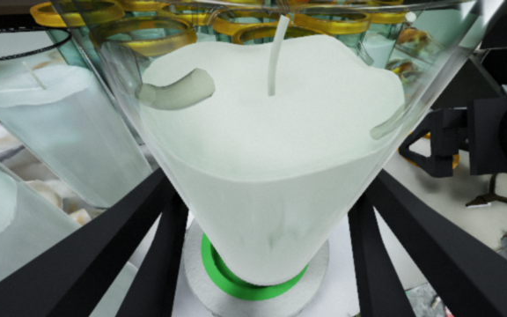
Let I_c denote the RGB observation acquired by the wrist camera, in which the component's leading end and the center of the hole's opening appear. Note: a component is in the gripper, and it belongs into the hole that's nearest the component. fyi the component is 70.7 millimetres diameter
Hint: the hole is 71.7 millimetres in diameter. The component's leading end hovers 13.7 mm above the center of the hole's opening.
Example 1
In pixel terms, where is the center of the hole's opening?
x=257, y=238
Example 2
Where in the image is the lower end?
x=266, y=231
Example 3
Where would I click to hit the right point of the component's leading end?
x=314, y=230
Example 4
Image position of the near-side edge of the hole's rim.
x=256, y=288
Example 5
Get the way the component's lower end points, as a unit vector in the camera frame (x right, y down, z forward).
[-0.03, 0.57, 0.82]
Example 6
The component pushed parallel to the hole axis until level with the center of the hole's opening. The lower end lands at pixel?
x=266, y=239
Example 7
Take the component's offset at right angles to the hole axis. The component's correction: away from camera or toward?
Away from the camera.
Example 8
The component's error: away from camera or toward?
Toward the camera.
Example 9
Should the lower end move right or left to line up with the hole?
left
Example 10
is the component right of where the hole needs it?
yes
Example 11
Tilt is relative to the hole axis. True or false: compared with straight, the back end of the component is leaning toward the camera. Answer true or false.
true
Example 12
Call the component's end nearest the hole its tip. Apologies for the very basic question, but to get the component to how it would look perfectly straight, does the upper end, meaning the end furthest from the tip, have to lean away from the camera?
Yes
